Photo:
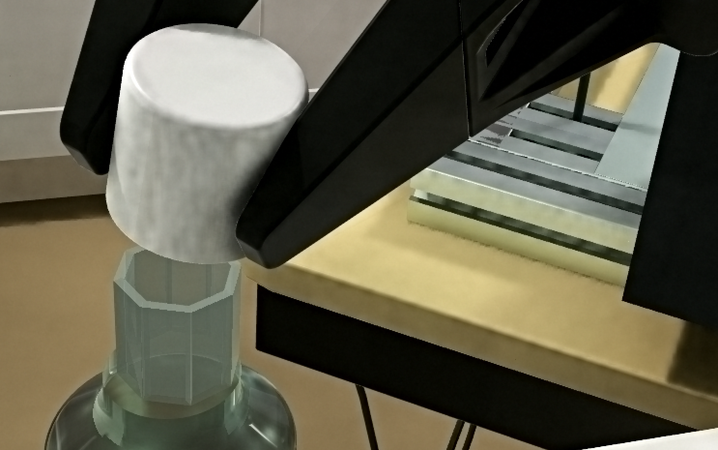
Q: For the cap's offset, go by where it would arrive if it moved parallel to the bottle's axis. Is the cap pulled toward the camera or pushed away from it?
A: pulled
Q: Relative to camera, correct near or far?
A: Far
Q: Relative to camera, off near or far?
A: Near
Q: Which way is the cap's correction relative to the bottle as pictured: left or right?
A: Left
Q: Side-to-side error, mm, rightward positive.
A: 2.4 mm
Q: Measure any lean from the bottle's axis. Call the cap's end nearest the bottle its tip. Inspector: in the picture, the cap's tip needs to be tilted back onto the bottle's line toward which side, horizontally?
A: Right
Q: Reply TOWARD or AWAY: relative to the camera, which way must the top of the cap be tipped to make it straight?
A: AWAY
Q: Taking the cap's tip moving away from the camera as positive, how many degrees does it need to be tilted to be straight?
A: -5.7°
